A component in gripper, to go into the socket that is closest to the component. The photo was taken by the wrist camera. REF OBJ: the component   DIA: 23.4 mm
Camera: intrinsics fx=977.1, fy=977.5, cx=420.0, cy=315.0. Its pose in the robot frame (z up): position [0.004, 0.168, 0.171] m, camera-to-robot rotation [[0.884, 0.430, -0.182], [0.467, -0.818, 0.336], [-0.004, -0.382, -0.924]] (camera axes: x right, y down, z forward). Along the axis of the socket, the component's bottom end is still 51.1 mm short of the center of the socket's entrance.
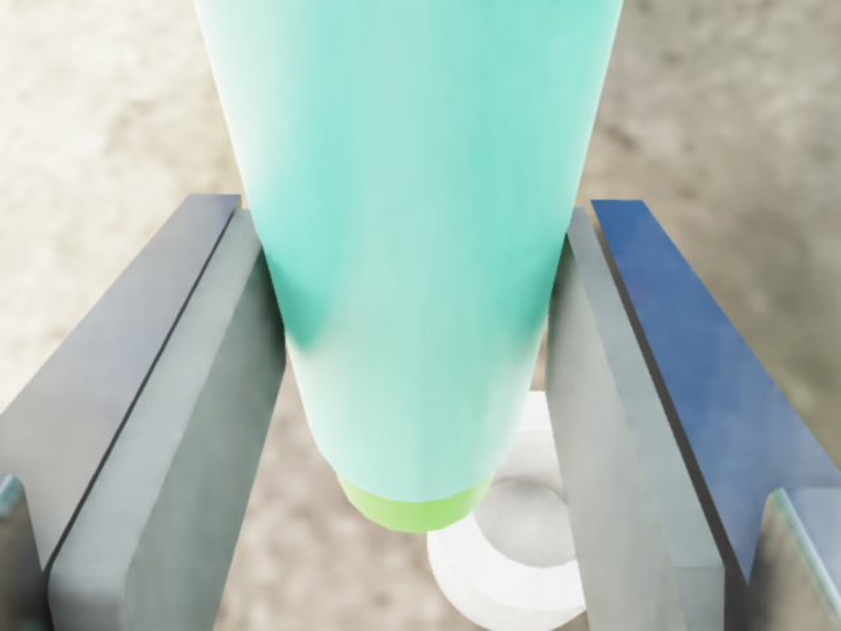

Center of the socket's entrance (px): x=540, y=497
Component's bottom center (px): x=415, y=456
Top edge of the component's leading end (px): x=415, y=382
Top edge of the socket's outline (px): x=536, y=429
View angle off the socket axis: 14°
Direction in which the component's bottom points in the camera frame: [0.00, 0.47, 0.88]
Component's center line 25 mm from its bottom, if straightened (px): x=413, y=394
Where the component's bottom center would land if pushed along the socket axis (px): x=418, y=530
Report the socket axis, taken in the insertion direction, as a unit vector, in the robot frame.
[0.00, 0.00, -1.00]
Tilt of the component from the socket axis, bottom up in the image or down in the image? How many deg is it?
6° down
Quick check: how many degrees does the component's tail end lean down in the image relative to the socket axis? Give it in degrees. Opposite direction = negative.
-6
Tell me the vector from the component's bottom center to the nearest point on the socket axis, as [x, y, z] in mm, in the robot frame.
[16.1, 15.0, 0.0]
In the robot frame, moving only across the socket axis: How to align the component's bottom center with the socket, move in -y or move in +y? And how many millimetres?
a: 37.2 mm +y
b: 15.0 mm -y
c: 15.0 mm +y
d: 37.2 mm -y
c
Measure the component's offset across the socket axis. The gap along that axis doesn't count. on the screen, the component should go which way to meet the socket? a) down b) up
b
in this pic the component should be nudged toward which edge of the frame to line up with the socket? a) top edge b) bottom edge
a
